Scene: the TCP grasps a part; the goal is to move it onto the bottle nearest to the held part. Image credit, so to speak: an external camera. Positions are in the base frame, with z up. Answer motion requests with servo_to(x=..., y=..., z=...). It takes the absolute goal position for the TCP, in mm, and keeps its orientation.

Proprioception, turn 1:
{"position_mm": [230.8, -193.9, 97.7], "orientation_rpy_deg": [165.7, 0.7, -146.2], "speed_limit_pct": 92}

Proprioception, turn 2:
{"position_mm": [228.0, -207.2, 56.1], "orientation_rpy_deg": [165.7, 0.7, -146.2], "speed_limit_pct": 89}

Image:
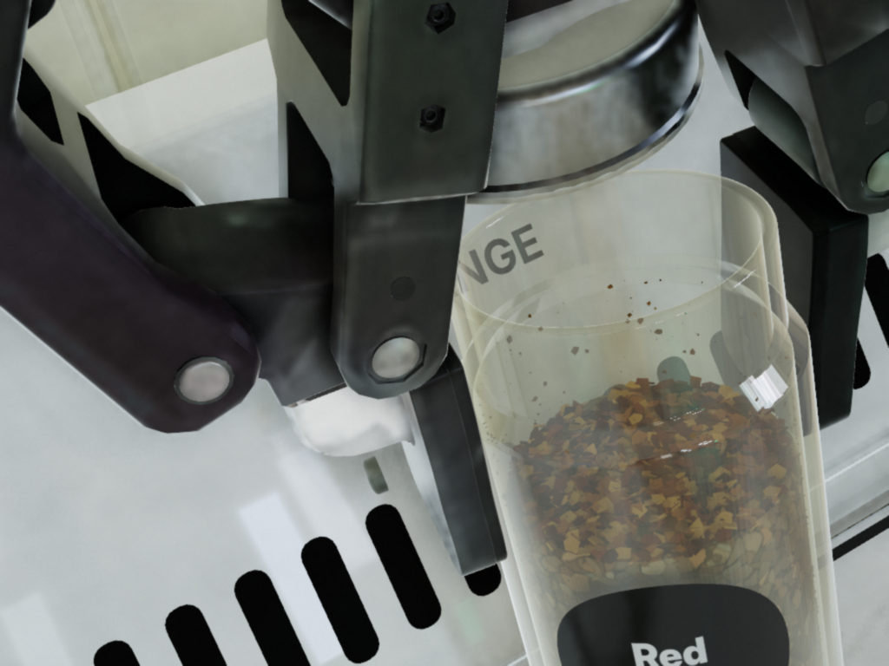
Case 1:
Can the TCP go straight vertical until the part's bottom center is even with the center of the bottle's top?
servo_to(x=228.0, y=-207.2, z=42.3)
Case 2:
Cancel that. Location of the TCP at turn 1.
[230.8, -193.9, 97.7]
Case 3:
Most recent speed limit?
89%
